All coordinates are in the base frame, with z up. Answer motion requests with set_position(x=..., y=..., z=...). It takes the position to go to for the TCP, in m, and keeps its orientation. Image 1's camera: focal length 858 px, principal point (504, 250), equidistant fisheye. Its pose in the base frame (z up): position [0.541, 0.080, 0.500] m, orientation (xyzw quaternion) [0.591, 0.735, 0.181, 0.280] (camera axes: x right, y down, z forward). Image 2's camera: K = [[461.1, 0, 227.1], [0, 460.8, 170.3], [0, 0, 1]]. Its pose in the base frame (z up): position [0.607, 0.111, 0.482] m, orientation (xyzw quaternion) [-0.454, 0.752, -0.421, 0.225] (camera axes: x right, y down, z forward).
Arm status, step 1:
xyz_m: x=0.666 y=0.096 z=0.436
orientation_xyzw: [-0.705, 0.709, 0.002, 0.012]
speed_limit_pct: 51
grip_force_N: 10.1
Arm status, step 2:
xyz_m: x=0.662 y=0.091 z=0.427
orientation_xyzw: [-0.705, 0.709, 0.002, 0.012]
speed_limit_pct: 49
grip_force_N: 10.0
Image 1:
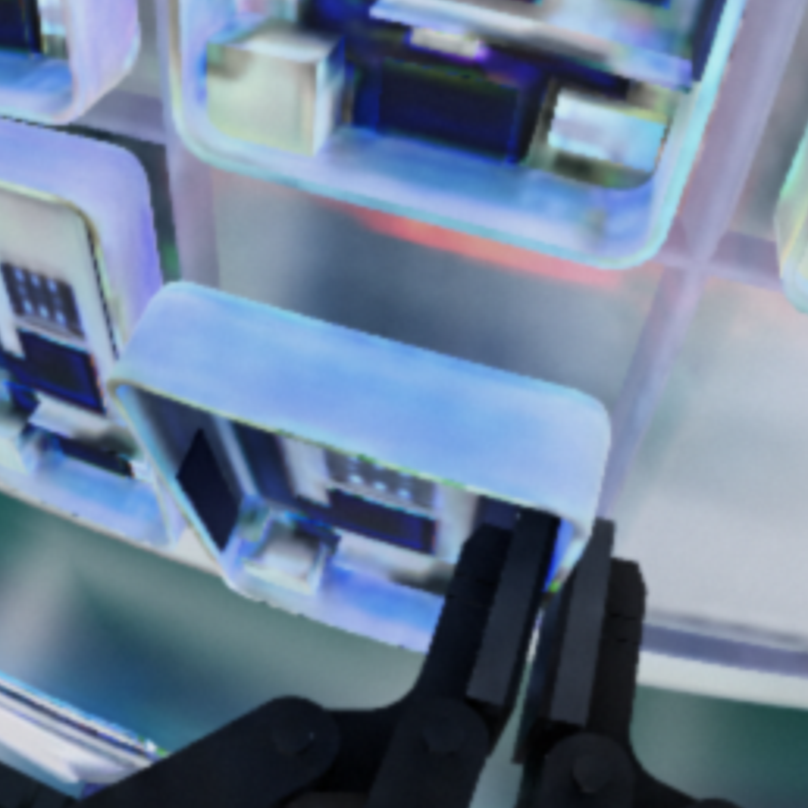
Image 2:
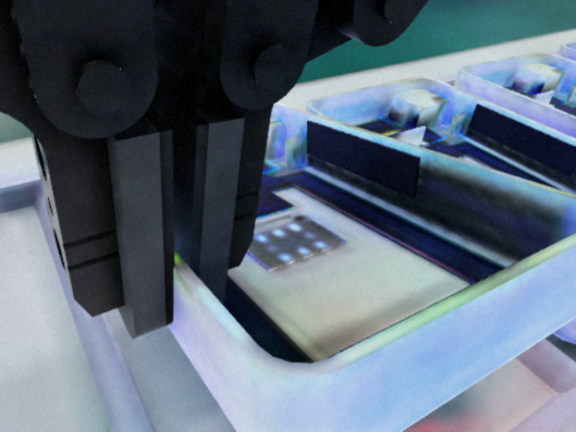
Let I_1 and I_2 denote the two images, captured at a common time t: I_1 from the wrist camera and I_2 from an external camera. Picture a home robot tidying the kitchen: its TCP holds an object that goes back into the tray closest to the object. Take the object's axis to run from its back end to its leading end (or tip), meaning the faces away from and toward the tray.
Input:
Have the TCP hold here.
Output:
set_position(x=0.662, y=0.091, z=0.427)

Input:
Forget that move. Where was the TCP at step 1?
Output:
x=0.666 y=0.096 z=0.436

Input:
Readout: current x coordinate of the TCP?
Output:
0.662 m
